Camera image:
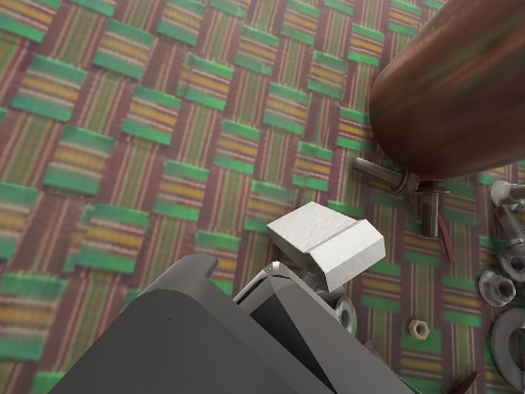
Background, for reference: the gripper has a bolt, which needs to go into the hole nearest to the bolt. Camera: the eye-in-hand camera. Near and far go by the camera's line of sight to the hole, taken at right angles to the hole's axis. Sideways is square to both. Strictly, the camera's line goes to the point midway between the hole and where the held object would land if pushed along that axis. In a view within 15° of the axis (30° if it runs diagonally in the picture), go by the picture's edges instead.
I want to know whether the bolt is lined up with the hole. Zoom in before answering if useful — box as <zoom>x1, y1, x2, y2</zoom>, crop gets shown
<zoom>260, 240, 370, 350</zoom>
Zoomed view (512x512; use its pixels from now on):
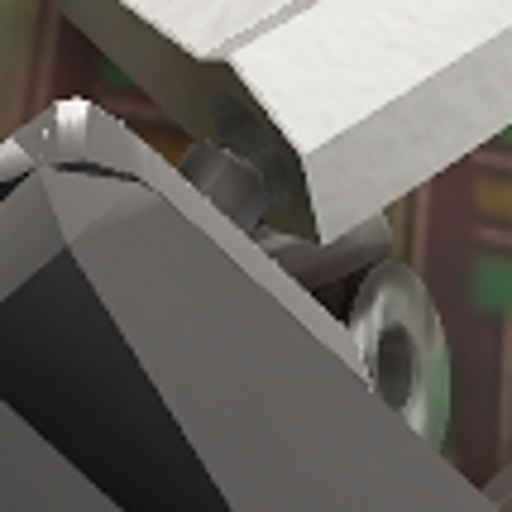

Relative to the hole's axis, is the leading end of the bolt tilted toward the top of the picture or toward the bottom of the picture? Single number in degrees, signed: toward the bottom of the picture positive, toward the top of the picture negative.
-21

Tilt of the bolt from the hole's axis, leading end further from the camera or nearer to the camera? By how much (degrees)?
3° further

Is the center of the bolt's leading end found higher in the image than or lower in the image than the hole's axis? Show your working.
Leading end at (234, 167), hole at (249, 147)
Gap along the axis ≈ 2.2 mm
Pushed straight in, it lands at (250, 157)
Its miss has a component of 8.4 px toward the bottom of the picture
Scale that way ≈ 9.57 px/mm
Offset = 8.4 / 9.57 = 0.9 mm
Final answer: Lower
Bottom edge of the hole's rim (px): (286, 207)
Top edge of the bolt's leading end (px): (196, 136)
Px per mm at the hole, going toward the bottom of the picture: 9.6
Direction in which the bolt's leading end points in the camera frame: [0.61, -0.66, 0.43]
